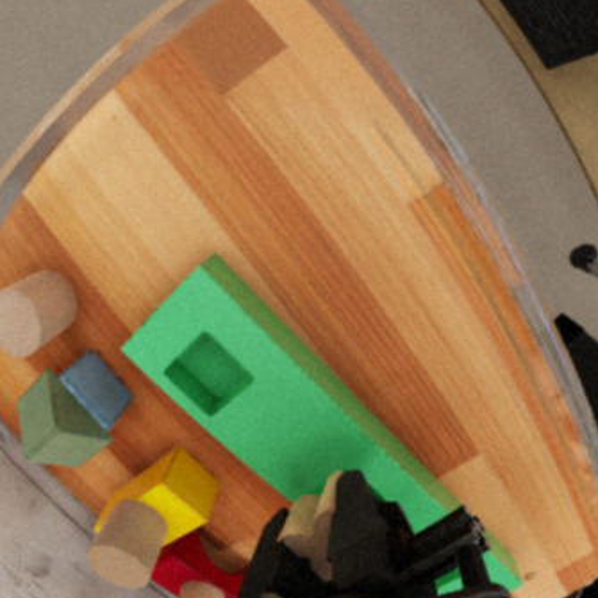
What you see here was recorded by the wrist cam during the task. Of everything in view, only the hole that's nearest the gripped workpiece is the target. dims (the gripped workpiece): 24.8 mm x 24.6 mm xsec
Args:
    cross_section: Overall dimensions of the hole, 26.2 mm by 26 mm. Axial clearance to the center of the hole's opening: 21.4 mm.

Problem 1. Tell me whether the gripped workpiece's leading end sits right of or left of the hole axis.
Left

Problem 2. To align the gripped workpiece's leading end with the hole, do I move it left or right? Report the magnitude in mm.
3 mm right

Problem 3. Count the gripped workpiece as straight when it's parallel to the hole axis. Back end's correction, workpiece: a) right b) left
a

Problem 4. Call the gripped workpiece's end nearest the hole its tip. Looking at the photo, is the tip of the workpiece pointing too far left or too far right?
It's pointing too far right.

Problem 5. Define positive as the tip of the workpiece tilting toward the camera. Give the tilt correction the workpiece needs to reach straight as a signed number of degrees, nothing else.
10

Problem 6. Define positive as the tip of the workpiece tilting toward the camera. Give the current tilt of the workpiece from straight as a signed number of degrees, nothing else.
-10

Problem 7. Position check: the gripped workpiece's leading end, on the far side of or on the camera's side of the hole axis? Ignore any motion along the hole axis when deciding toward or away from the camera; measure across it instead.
Camera's side
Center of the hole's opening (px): (344, 498)
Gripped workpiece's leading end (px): (337, 508)
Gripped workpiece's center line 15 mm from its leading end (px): (330, 531)
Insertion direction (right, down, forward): [0.03, -0.38, 0.92]
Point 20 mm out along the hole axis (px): (345, 532)
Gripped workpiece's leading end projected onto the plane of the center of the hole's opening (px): (336, 472)
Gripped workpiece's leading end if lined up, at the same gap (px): (345, 534)
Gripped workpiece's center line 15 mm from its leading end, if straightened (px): (337, 537)
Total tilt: 13°
